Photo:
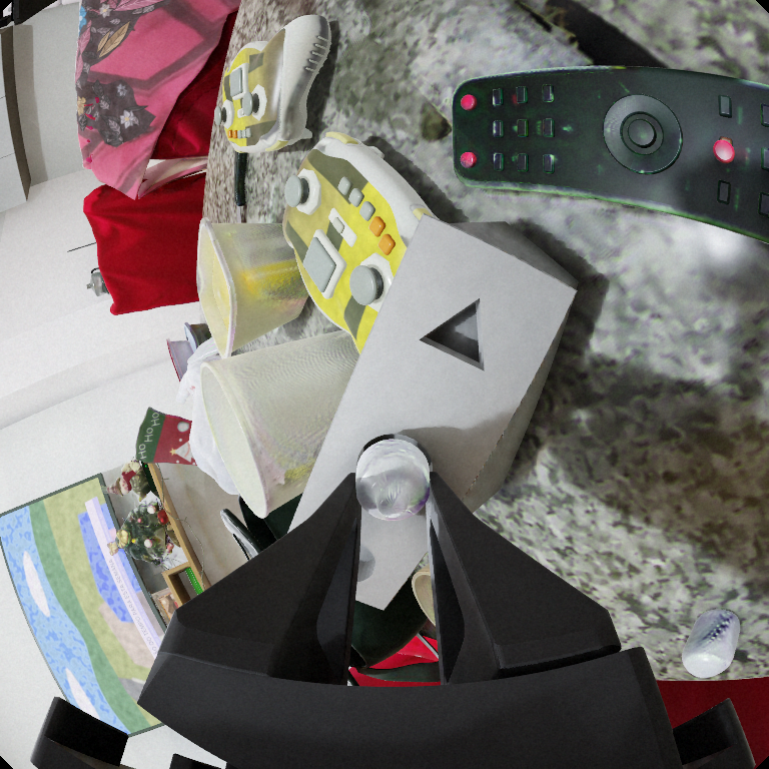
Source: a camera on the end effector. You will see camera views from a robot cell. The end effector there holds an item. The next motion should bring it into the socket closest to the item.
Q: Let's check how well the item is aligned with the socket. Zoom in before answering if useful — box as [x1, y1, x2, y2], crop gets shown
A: [290, 380, 450, 540]
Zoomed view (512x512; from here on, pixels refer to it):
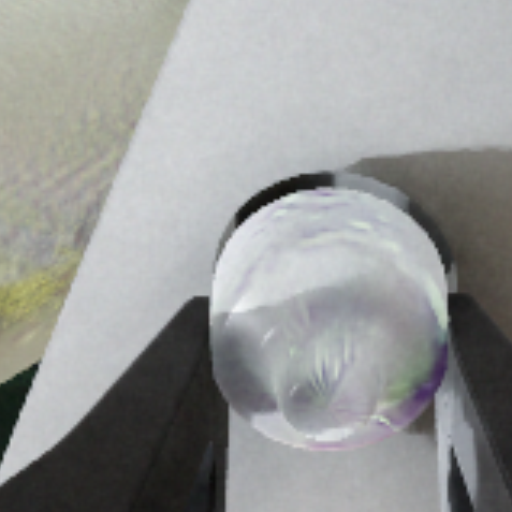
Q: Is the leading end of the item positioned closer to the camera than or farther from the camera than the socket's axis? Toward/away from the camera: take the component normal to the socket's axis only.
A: Closer
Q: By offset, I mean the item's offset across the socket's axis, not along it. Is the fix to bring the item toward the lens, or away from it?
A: Away from the lens, 2.7 mm.
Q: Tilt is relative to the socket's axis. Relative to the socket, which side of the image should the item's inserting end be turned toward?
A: Right
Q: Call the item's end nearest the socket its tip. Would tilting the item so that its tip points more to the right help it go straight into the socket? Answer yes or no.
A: yes
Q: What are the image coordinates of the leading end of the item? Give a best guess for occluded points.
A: [330, 288]
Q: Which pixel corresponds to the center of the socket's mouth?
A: [334, 284]
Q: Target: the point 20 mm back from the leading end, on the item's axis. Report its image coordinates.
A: [327, 401]
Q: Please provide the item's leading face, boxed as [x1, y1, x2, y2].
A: [215, 184, 444, 383]
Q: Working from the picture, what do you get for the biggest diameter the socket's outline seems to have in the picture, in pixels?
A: 244 px
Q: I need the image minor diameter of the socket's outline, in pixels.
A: 211 px
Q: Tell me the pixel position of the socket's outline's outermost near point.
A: [359, 174]
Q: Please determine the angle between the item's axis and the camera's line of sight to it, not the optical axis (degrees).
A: 28.7 degrees
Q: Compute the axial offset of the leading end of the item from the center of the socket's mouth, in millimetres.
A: 6.0 mm
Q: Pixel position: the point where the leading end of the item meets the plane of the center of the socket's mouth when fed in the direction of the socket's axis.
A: [336, 261]
